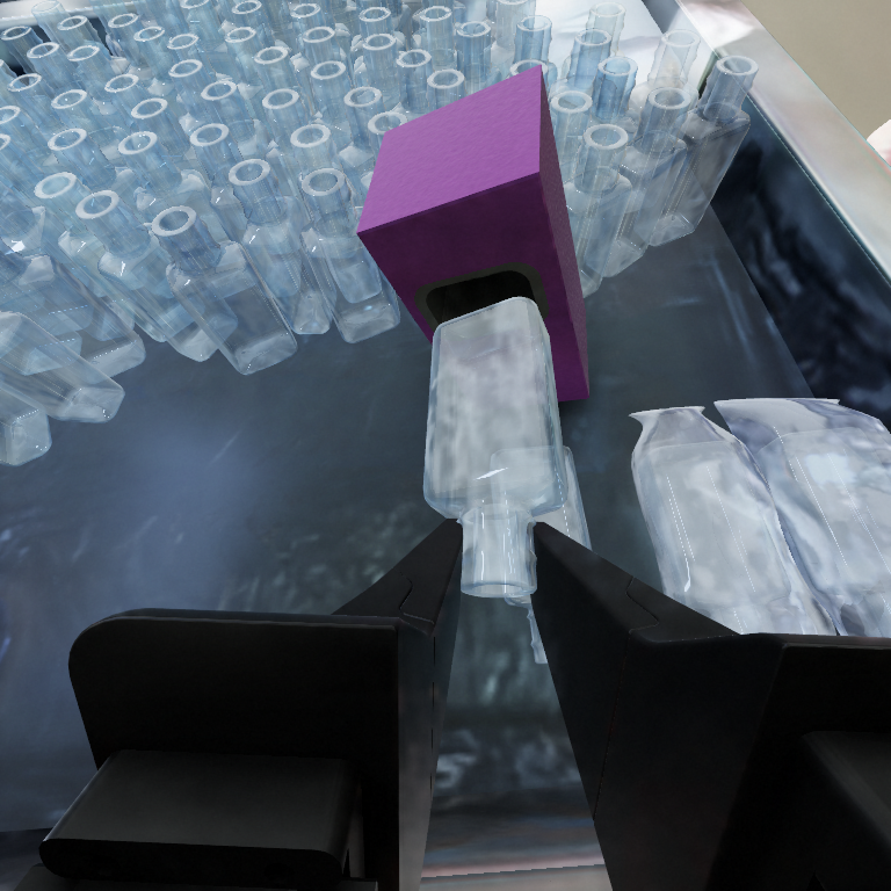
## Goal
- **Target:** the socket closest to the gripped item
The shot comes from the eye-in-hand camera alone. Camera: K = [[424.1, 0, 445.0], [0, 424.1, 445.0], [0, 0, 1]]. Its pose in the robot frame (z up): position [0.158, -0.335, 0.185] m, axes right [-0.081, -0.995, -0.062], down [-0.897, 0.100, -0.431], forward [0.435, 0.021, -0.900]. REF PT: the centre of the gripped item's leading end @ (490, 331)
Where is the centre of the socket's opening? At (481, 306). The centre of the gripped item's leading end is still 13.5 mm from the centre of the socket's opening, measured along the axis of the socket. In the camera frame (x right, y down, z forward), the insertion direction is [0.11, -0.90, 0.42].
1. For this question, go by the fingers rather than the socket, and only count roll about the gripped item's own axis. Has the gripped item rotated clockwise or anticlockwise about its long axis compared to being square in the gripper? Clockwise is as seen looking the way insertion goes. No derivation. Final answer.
Anticlockwise

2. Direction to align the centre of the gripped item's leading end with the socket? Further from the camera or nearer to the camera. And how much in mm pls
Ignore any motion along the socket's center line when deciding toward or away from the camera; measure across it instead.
Further, 3.0 mm

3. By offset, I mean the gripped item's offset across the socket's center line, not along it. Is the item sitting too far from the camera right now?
No

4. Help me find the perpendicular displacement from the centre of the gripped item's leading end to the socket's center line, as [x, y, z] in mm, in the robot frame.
[0.7, 3.7, -2.9]

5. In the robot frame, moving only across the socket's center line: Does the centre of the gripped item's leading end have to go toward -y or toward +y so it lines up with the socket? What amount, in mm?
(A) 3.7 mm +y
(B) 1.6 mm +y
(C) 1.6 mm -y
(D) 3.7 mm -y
A

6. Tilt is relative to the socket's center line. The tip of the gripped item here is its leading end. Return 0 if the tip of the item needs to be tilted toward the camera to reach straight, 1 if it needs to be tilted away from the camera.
0

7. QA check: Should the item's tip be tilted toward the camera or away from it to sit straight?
The tip should be tilted 5° toward the camera.

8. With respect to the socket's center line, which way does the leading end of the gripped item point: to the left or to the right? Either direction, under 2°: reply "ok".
Left

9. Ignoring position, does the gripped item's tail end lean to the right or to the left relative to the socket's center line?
Right

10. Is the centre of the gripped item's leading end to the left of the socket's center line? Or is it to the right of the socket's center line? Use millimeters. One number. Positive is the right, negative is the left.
3.7

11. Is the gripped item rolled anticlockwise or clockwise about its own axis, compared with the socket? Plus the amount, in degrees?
Anticlockwise, 4°

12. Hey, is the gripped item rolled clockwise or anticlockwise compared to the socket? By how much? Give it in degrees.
Anticlockwise, 4°

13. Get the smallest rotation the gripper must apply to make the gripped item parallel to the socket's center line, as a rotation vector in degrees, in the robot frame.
[-1, -5, -4]

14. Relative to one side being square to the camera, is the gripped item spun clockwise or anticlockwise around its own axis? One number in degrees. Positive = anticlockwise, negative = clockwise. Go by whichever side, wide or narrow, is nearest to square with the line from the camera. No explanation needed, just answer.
21

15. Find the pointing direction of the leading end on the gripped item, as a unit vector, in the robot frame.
[0.99, -0.11, -0.09]
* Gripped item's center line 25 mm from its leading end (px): (491, 393)
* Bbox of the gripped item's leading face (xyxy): [434, 294, 546, 363]
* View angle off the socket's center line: 46°
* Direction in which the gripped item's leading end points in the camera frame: [0.03, -0.86, 0.51]
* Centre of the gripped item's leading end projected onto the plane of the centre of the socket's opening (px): (492, 300)
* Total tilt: 7°
